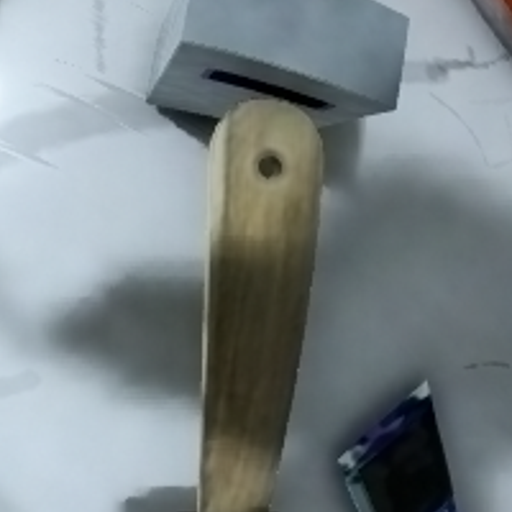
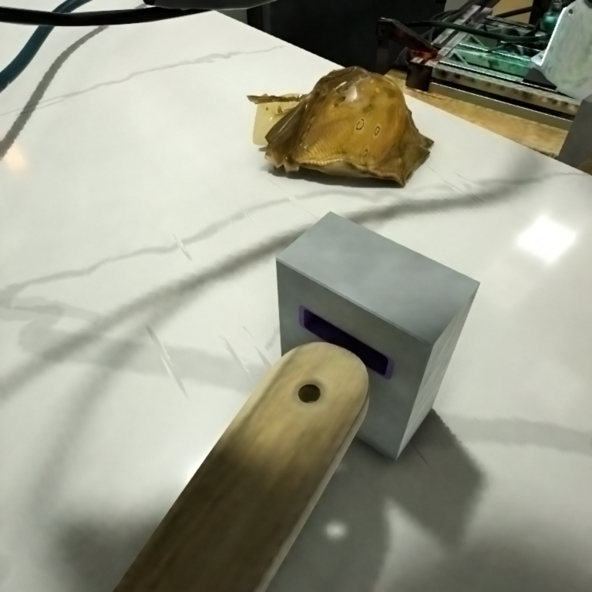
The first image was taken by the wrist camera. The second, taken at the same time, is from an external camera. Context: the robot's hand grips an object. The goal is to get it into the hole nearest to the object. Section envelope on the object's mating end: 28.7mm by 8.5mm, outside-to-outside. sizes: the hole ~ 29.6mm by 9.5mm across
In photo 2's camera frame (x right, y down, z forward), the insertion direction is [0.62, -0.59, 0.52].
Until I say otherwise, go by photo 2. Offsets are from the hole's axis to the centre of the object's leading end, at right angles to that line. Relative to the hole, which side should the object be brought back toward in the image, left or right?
Left
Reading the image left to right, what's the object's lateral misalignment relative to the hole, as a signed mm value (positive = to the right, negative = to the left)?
+1.9 mm
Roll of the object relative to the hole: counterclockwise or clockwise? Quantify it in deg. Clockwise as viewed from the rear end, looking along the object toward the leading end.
counterclockwise, 5 degrees
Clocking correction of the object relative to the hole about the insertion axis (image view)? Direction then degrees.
CW 5 deg
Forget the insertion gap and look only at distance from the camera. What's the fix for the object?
Move it toward the camera.
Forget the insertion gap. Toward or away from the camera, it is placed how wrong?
Too far away from the camera
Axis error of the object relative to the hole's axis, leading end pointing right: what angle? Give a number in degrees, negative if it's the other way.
-8
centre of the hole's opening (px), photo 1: (268, 89)
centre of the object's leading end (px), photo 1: (268, 101)
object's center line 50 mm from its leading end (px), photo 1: (258, 284)
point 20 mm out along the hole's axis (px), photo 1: (255, 160)
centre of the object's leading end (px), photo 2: (341, 353)
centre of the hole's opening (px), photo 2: (343, 341)
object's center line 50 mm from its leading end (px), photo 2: (245, 505)
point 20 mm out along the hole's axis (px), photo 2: (301, 388)
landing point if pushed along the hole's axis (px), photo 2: (346, 348)
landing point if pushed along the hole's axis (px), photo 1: (270, 92)
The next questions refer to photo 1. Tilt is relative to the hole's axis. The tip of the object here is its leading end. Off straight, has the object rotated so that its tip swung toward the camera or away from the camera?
Toward the camera
